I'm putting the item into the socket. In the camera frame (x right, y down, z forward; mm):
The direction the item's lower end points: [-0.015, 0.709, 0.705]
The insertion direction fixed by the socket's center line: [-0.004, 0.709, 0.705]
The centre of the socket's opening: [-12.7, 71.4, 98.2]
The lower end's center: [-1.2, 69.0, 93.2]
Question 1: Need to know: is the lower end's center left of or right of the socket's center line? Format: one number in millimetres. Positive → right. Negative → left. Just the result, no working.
11.5
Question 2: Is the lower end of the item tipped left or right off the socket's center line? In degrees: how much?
Left, 0.6°
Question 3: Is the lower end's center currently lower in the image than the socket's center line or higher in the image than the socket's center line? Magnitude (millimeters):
Lower, 1.9 mm
